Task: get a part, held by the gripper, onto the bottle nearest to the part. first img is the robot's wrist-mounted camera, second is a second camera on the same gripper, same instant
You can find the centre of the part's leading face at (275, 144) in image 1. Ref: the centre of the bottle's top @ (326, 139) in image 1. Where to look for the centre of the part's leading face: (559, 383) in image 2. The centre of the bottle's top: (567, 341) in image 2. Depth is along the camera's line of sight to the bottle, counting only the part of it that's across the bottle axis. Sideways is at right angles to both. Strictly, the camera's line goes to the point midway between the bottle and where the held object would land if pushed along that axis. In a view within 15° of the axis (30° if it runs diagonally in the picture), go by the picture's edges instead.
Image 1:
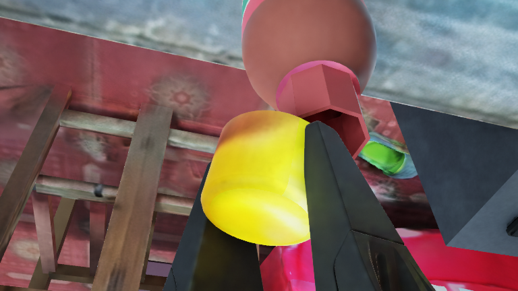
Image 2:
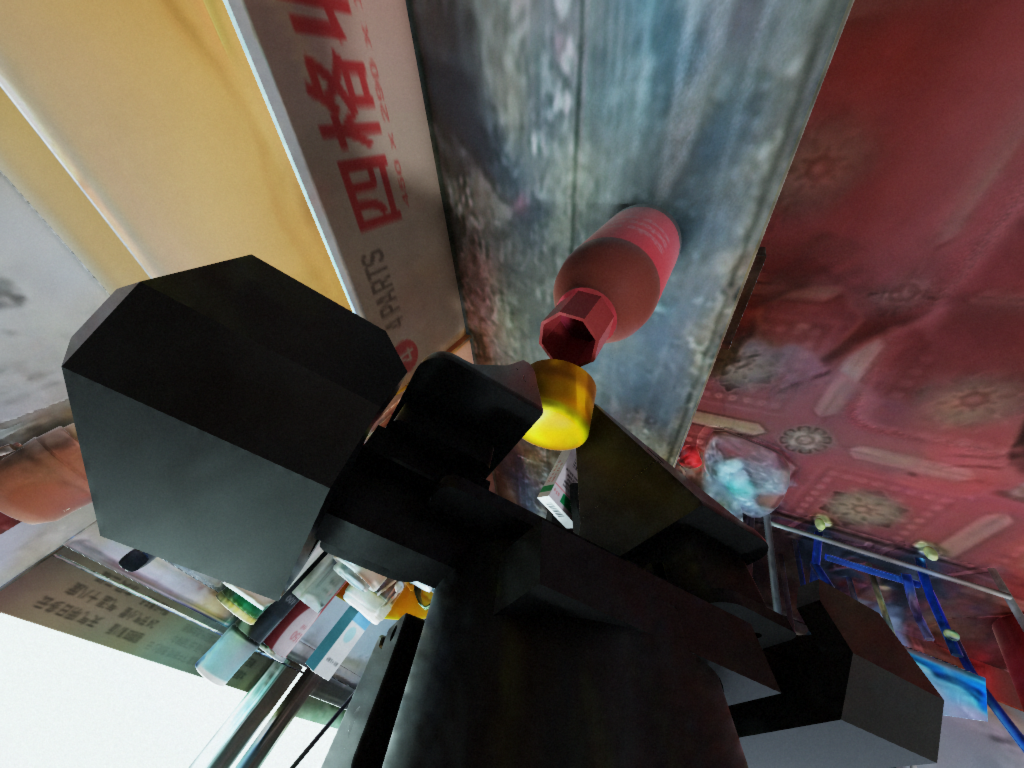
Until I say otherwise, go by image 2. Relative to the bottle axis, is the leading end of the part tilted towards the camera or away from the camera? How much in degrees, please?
Towards, 4°
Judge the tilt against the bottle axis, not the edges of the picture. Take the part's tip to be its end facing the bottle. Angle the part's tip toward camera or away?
away
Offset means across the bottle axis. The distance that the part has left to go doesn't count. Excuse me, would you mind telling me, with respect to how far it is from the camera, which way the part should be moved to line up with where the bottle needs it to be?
Nearer the camera
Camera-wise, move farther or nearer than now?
Nearer
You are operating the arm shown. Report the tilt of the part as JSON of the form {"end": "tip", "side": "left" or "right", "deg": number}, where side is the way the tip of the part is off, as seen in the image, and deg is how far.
{"end": "tip", "side": "left", "deg": 14}
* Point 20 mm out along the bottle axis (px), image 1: (335, 184)
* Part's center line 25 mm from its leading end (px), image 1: (260, 213)
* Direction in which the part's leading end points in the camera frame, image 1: [0.18, -0.76, 0.63]
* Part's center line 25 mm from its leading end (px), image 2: (546, 427)
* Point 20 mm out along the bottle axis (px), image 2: (548, 366)
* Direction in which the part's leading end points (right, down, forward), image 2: [0.29, -0.73, 0.61]
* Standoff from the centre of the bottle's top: 7 mm
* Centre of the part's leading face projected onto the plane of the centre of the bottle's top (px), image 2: (565, 374)
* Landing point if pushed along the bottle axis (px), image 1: (274, 129)
